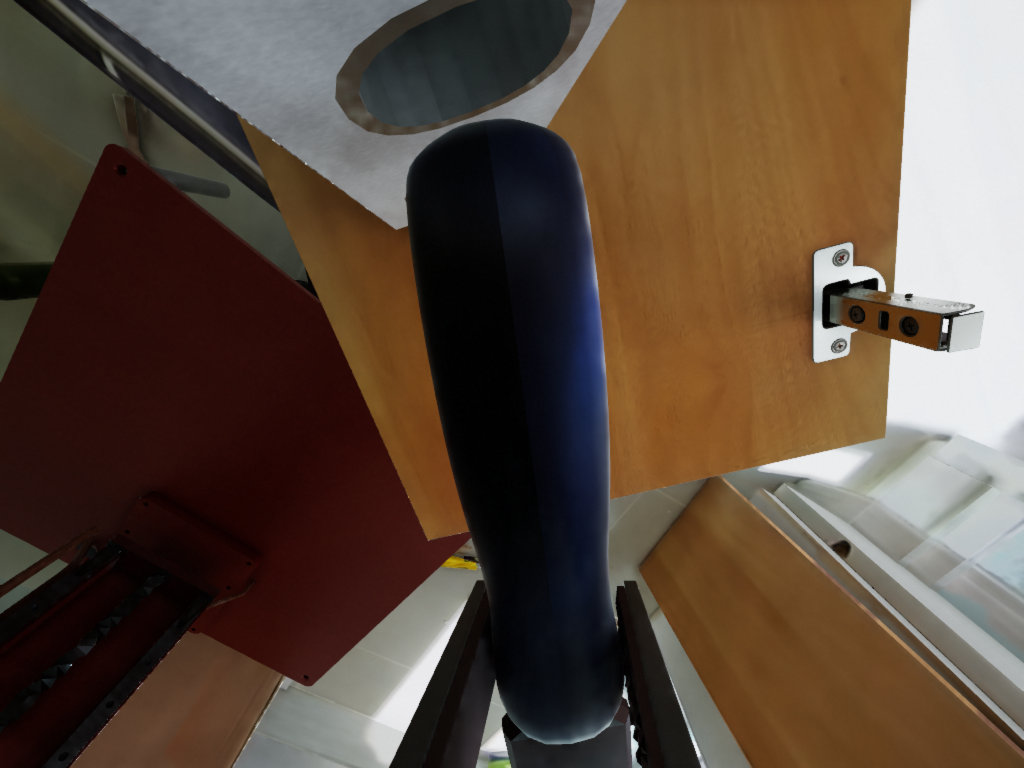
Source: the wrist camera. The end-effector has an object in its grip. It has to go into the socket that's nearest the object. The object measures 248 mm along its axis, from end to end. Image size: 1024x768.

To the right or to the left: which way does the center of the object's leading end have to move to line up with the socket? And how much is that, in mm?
0.1 mm right
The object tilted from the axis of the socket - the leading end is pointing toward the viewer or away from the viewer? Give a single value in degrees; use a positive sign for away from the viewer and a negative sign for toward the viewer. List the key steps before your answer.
If it were straight, the object would be seen about 75° from end-on
It's seen about 75° from end-on
Its back end leans 75 - 75 = 0°
So: 0
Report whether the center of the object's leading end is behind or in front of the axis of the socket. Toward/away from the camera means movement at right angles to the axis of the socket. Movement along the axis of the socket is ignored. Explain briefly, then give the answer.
Leading end at (483, 132), socket at (466, 72)
Gap along the axis ≈ 9.8 mm
Pushed straight in, it lands at (461, 57)
Its miss has a component of 16.0 px toward the viewer
Scale that way ≈ 3.2 px/mm
Offset = 16.0 / 3.2 = 5.0 mm
So: In front
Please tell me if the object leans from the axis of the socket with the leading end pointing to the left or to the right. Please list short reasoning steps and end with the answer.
Leading end at (483, 132)
50 mm back along its center line: (527, 421)
If it were straight, that would be at (570, 412)
The difference has a component of 44.0 px to the left
At about 5.03 px/mm, that's 44.0 / 5.03 = 8.7 mm
Its back end leans asin(8.7 / 50) = 10° that way, so its leading end points to the right
So: Right
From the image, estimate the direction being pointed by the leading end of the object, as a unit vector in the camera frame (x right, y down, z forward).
[-0.15, -0.93, -0.34]
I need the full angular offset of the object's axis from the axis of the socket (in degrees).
10
